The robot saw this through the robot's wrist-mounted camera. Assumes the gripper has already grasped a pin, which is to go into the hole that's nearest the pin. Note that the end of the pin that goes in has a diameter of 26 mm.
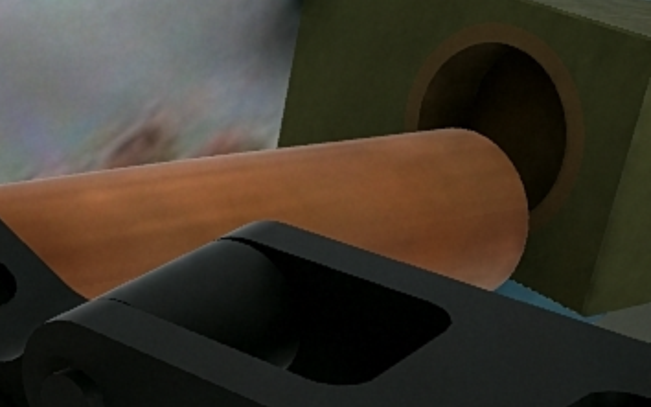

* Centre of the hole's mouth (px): (487, 133)
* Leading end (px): (463, 211)
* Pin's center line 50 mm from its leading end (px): (202, 257)
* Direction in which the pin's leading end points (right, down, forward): [0.84, -0.14, 0.53]
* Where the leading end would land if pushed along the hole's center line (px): (530, 201)

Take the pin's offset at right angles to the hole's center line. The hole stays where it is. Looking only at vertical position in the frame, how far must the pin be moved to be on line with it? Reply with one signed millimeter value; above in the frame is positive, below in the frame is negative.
+11 mm

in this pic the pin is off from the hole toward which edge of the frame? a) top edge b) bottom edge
b

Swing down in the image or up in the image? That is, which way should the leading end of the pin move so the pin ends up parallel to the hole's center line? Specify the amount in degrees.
Down, 1°

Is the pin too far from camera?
No

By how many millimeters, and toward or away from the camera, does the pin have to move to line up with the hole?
7 mm away from the camera.
